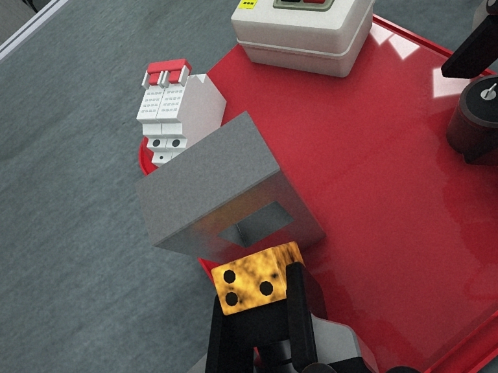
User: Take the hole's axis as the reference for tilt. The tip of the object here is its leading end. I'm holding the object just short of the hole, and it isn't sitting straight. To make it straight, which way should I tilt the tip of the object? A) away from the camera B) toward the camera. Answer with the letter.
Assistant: A
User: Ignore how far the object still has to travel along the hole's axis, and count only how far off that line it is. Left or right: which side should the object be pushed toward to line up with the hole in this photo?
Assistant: right
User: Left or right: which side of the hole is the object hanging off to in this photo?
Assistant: left
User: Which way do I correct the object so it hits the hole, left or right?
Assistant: right
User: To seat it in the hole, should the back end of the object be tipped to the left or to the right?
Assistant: right
